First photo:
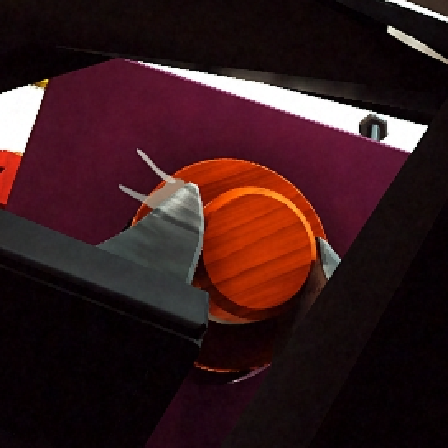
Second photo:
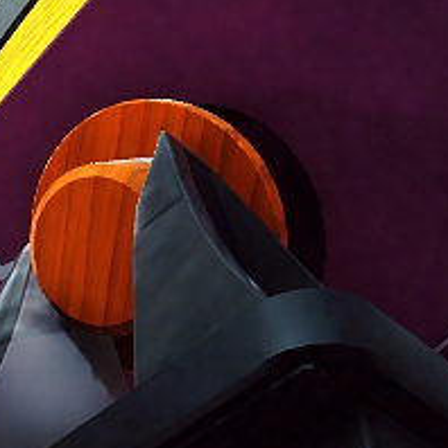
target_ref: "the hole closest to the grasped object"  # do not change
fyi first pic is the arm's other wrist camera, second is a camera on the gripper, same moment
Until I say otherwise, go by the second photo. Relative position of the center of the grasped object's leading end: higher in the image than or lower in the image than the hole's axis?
higher
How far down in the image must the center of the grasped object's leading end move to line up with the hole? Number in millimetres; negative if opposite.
1.5
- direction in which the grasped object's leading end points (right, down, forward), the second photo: [0.46, -0.06, 0.89]
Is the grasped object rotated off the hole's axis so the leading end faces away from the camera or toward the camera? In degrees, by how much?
4° away
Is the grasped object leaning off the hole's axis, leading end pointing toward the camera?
no
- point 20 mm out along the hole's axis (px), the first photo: (237, 262)
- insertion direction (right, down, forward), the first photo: [-0.29, 0.28, 0.92]
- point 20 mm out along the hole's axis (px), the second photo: (123, 259)
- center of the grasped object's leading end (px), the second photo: (158, 236)
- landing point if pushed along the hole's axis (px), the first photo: (214, 273)
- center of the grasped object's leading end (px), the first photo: (228, 264)
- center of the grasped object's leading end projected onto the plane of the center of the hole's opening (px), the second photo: (196, 226)
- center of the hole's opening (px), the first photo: (210, 280)
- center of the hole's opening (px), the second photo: (200, 236)
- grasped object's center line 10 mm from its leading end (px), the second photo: (121, 245)
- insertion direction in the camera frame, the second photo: [0.51, -0.09, 0.85]
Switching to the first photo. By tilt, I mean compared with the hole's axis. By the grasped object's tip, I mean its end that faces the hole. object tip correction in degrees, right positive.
3
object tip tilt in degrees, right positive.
-3
